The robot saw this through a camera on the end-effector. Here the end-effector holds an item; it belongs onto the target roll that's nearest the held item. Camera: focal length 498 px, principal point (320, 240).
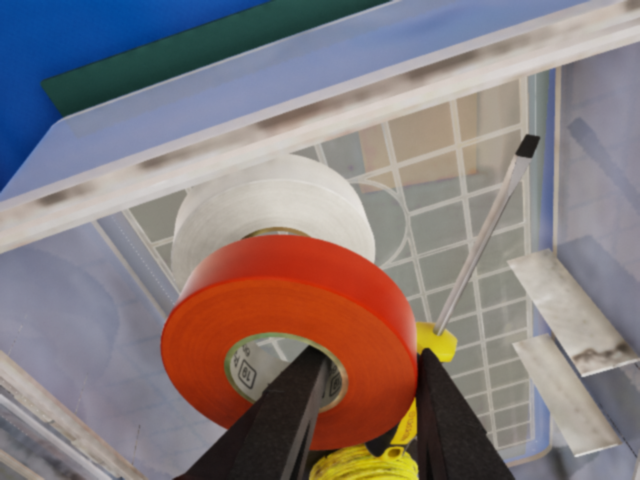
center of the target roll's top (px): (276, 266)
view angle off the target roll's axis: 41°
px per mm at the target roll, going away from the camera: 2.1
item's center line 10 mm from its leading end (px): (291, 353)
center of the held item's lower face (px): (296, 329)
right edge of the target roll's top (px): (376, 254)
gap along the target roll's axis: 30 mm
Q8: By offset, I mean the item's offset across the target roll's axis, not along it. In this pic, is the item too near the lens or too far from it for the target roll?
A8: Too far
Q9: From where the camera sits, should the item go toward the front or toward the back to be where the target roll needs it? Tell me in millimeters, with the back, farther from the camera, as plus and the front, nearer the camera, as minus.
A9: -1 mm
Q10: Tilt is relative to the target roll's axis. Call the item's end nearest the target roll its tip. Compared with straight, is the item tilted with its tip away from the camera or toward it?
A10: It's tilted with its tip away from the camera.
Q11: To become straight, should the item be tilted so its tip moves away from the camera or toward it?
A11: It should be tilted so its tip moves toward the camera.
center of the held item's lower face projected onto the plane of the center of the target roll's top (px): (288, 266)
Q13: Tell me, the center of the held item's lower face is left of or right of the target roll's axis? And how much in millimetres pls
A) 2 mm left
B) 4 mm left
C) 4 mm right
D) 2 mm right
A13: C
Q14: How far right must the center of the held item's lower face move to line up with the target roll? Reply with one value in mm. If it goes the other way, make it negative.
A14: -4
